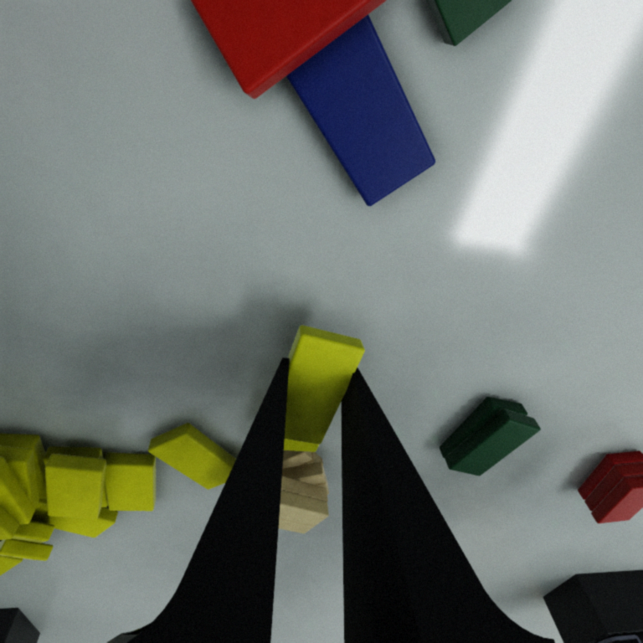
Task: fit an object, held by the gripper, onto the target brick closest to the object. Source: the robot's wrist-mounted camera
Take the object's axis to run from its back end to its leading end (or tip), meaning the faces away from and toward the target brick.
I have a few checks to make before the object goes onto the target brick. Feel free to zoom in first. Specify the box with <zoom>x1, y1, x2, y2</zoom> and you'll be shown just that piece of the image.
<zoom>110, 180, 460, 530</zoom>
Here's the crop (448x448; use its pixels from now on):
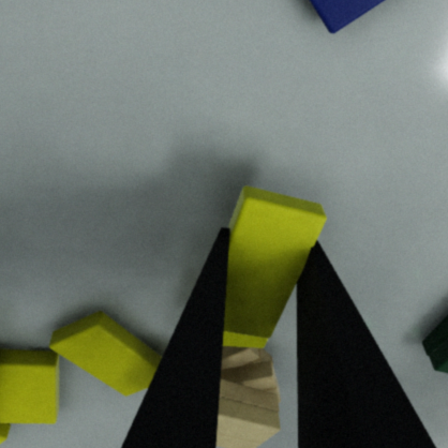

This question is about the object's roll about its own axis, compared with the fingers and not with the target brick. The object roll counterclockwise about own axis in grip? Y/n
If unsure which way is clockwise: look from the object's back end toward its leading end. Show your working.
Across its leading end, its midline runs from (218, 250) to (293, 266)
Square in the fingers, that would run from (217, 254) to (294, 263)
So it's rolled about 6° clockwise
=> no

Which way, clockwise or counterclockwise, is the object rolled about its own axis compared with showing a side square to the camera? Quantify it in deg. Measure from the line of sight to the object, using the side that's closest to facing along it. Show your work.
Across its leading end, its midline runs from (218, 250) to (293, 266)
Square to the camera, that would run from (216, 265) to (295, 252)
So it's rolled about 26° clockwise
=> clockwise, 26 deg

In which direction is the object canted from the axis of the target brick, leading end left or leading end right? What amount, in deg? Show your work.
Leading end at (256, 258)
10 mm back along its center line: (260, 283)
If it were straight, that would be at (259, 288)
The difference has a component of 1.2 px right
At about 4.0 px/mm, that's 1.2 / 4.0 = 0.3 mm
Its back end leans asin(0.3 / 10) = 2° that way, so its leading end points left
=> left, 2 deg

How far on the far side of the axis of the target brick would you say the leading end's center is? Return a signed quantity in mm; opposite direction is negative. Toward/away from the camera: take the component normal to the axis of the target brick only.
-29.1

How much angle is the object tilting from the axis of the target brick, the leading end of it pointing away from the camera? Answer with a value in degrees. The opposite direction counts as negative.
10

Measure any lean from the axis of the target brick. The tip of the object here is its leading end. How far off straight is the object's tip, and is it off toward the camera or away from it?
10°, away from the camera

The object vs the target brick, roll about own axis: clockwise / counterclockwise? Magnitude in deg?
clockwise, 6 deg

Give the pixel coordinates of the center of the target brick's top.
(248, 309)

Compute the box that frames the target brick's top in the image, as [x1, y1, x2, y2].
[201, 259, 301, 349]

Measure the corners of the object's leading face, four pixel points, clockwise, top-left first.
(243, 183), (322, 202), (267, 322), (196, 309)

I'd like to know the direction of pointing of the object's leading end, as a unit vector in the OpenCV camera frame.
[-0.13, -0.49, 0.86]

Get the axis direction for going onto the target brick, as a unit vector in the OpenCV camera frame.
[-0.10, -0.63, 0.77]

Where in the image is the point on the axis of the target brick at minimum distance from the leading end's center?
(249, 324)

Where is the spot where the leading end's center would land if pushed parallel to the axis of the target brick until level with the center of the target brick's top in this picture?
(254, 243)
